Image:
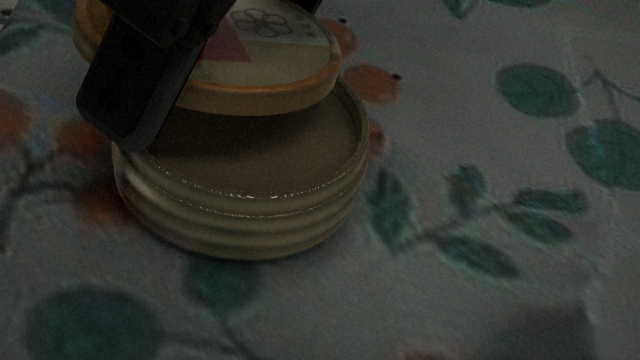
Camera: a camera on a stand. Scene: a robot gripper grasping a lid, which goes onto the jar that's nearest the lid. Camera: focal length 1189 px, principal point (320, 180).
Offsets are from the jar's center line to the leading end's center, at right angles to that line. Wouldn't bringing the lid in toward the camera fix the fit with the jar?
Yes

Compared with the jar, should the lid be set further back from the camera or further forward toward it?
Further forward

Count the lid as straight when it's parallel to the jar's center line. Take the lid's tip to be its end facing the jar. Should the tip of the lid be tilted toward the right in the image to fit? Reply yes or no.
yes

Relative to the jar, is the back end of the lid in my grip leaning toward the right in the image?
Yes

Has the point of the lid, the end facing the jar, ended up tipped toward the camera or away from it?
Toward the camera

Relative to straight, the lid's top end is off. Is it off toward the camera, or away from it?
away

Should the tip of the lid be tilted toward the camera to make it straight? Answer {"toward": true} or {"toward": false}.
{"toward": false}

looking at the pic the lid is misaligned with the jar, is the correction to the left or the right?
to the right

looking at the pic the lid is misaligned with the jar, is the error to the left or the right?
to the left
